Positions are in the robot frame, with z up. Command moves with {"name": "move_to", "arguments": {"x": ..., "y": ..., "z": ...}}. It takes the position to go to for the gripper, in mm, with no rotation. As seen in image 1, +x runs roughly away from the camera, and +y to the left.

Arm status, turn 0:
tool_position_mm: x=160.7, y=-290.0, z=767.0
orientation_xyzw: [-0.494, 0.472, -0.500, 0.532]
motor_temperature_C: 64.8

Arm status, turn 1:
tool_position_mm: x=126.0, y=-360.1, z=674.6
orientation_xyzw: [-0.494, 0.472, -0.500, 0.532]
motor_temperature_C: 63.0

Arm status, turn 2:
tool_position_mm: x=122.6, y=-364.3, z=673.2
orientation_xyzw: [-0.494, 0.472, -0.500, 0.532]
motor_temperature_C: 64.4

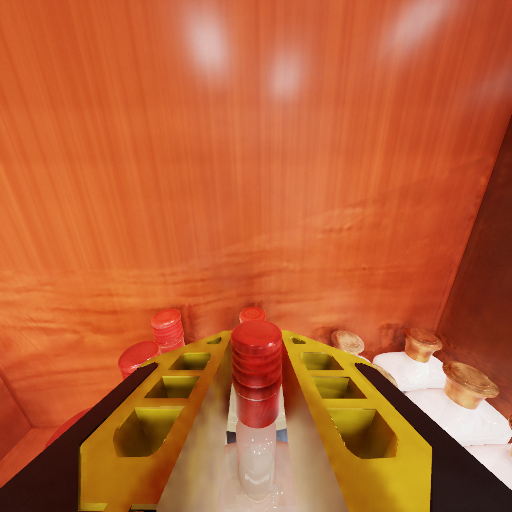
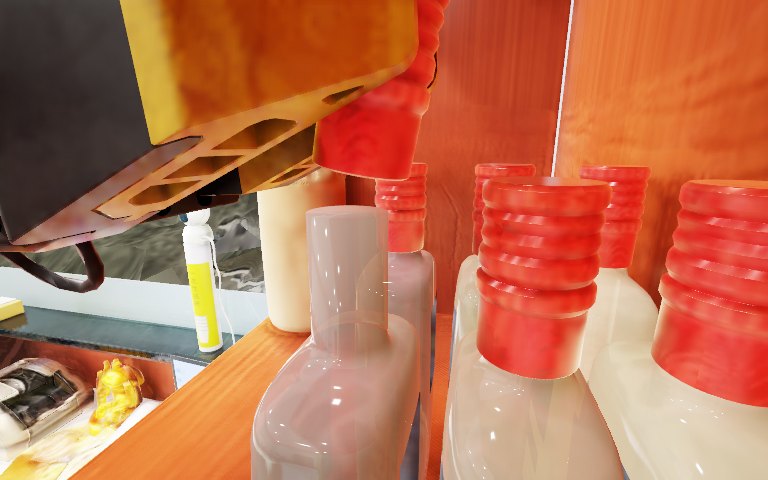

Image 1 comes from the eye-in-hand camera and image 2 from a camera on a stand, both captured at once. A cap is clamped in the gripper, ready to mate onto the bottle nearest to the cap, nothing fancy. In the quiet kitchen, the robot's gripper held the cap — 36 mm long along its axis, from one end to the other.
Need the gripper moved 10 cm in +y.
{"name": "move_to", "arguments": {"x": 122.6, "y": -264.3, "z": 673.2}}
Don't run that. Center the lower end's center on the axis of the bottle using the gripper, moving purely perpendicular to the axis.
{"name": "move_to", "arguments": {"x": 118.9, "y": -363.7, "z": 673.2}}
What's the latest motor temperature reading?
64.4 C
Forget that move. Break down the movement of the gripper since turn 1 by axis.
x=-3.4, y=-4.2, z=-1.4
